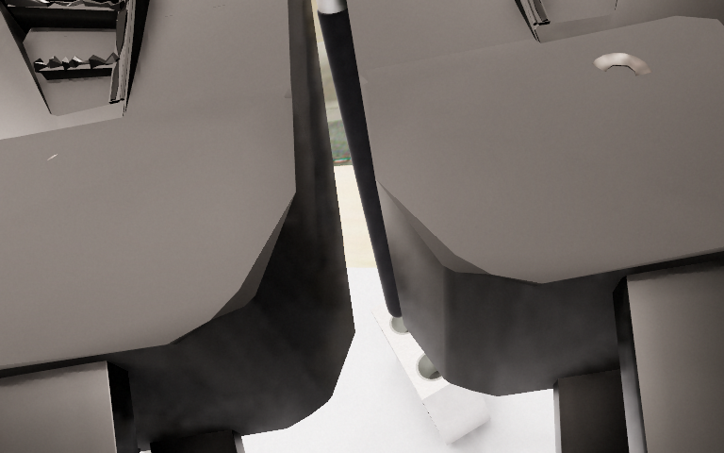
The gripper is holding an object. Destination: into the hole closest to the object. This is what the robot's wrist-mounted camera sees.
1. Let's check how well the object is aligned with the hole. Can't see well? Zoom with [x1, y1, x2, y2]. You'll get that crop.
[330, 260, 480, 410]
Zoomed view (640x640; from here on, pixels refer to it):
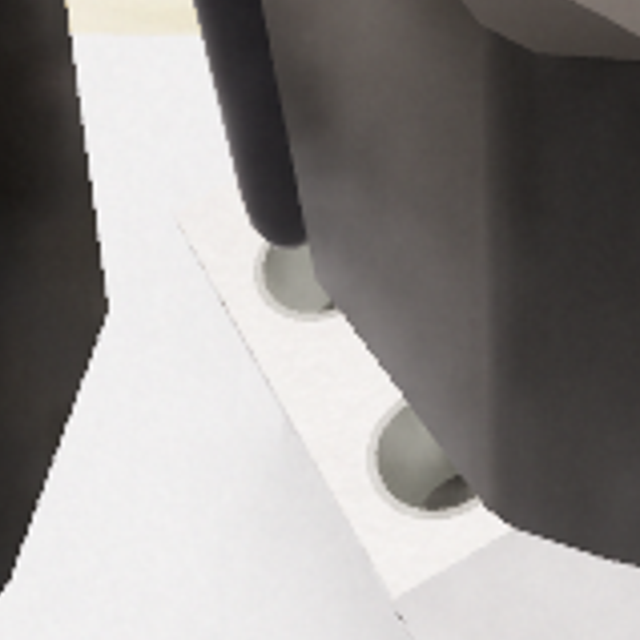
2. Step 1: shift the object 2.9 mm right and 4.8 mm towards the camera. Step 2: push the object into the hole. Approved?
Not yet. Tilt the object's top 9° left and 3° away from the camera, pivoting on its bottom. Then make that move, and guide it straight in.
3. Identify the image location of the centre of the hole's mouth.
(438, 451)
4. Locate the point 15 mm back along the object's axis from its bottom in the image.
(265, 108)
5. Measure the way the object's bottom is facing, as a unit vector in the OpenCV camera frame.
[0.16, 0.69, 0.70]
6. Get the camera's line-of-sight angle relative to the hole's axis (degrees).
32
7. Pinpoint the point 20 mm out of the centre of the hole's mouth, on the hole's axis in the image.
(374, 316)
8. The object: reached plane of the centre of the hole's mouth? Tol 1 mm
No
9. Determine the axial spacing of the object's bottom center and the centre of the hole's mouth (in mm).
26.9
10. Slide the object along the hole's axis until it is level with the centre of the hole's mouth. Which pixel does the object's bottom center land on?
(384, 419)
